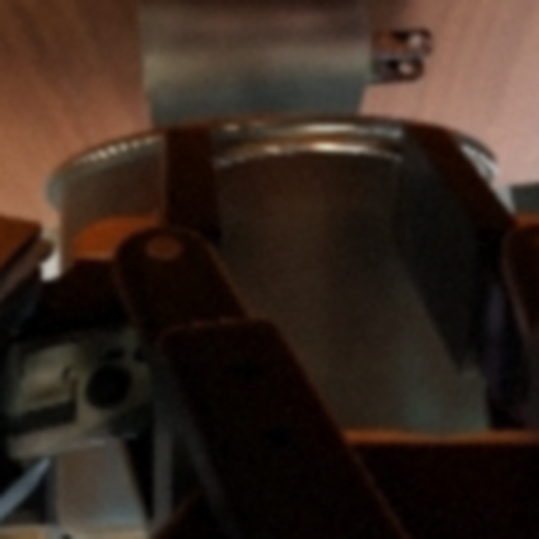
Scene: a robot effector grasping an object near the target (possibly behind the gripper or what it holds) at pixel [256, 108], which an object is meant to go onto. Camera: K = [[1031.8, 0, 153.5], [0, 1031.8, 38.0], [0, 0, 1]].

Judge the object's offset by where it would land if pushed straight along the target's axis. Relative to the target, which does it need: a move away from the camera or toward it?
toward
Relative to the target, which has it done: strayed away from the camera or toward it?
away
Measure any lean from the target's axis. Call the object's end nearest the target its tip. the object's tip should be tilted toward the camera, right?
no
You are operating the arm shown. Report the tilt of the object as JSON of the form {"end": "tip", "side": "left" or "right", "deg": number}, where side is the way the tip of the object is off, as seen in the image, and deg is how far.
{"end": "tip", "side": "right", "deg": 2}
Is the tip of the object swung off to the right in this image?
Yes.
